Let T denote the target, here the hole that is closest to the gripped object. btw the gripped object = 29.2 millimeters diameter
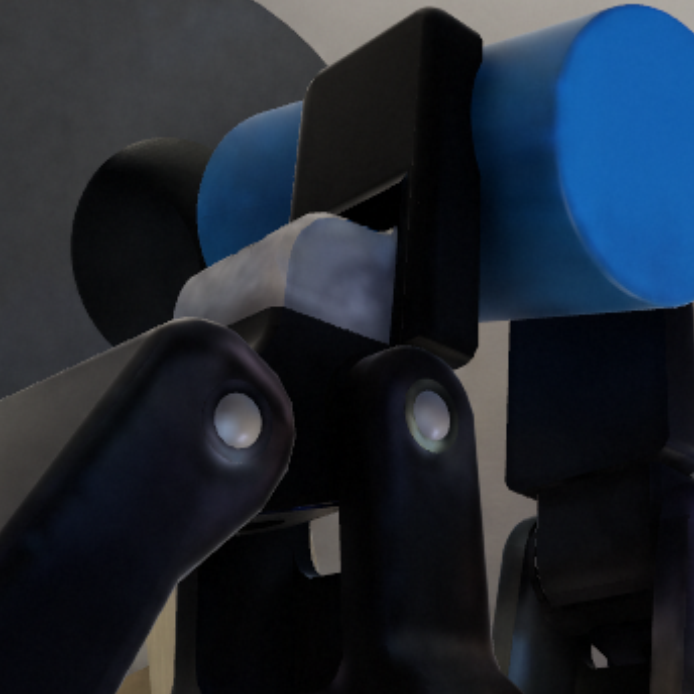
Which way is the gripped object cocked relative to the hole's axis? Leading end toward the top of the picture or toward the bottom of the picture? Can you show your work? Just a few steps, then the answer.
Leading end at (293, 222)
50 mm back along its center line: (584, 167)
If it were straight, that would be at (589, 136)
The difference has a component of 28.9 px toward the bottom of the picture
At about 9.89 px/mm, that's 28.9 / 9.89 = 2.9 mm
Its back end leans asin(2.9 / 50) = 3° that way, so its leading end points toward the top of the picture
=> Up

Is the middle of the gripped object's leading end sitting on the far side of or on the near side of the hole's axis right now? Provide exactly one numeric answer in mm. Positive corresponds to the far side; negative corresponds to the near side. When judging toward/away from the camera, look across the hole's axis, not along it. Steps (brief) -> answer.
Leading end at (293, 222), hole at (181, 255)
Gap along the axis ≈ 28.8 mm
Pushed straight in, it lands at (173, 257)
Its miss has a component of 9.0 px to the near side
Scale that way ≈ 5.89 px/mm
Offset = 9.0 / 5.89 = 1.5 mm
=> -1.5

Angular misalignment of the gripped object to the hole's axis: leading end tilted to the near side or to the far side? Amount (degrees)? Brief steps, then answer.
Leading end at (293, 222)
50 mm back along its center line: (584, 167)
If it were straight, that would be at (589, 136)
The difference has a component of 12.5 px to the near side
At about 6.19 px/mm, that's 12.5 / 6.19 = 2.0 mm
Its back end leans asin(2.0 / 50) = 2° that way, so its leading end points to the far side
=> Far side, 2°

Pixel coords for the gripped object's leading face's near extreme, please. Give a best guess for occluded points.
(199, 249)

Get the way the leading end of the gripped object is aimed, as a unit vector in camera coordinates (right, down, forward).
[-0.66, 0.13, 0.74]

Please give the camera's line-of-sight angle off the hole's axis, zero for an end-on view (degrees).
34°
